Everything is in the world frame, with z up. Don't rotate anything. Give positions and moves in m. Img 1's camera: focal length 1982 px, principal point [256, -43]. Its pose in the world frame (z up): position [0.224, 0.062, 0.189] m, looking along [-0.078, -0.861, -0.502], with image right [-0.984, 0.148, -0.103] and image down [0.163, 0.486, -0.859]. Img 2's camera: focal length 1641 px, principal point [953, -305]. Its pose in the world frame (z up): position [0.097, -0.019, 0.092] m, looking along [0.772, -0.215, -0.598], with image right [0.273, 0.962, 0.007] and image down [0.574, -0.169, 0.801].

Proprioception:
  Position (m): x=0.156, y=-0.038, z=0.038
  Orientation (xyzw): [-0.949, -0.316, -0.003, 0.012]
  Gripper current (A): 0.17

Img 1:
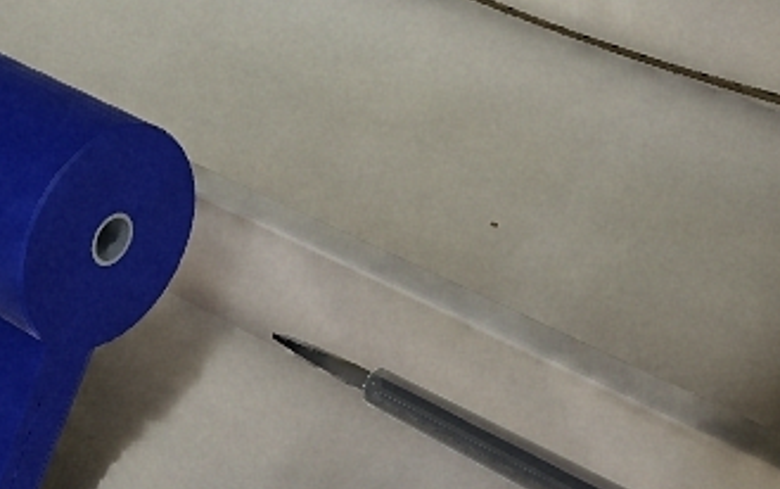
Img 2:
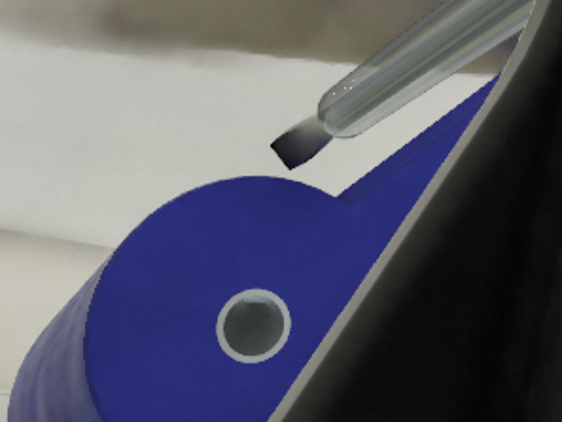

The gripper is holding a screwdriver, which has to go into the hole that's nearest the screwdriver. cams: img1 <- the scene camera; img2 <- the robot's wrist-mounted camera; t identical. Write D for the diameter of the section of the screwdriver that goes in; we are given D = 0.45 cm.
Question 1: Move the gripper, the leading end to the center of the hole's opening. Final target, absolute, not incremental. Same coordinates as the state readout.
x=0.173, y=-0.050, z=0.046
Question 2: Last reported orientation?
[-0.949, -0.316, -0.003, 0.012]
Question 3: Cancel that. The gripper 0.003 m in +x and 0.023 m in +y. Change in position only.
x=0.003, y=0.023, z=0.000
